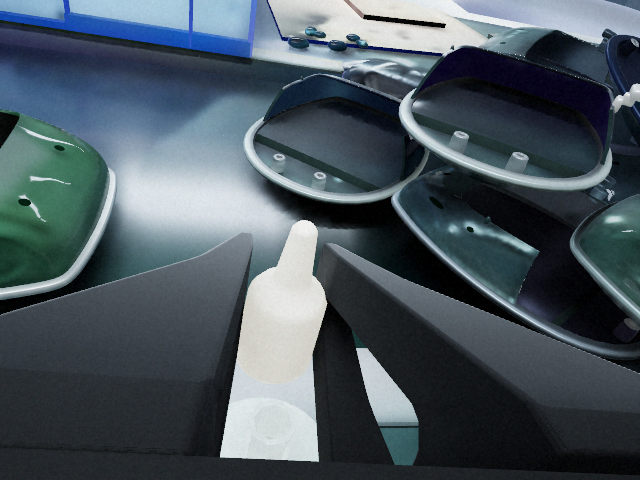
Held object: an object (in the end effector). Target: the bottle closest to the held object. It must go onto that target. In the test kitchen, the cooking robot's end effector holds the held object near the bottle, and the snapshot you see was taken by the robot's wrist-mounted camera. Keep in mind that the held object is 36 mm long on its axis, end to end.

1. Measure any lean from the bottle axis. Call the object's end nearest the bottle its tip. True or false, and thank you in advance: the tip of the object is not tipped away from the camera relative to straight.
True

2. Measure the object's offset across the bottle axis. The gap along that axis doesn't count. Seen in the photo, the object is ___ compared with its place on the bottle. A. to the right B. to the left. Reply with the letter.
B

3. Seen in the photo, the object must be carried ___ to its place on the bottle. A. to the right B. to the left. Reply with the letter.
A
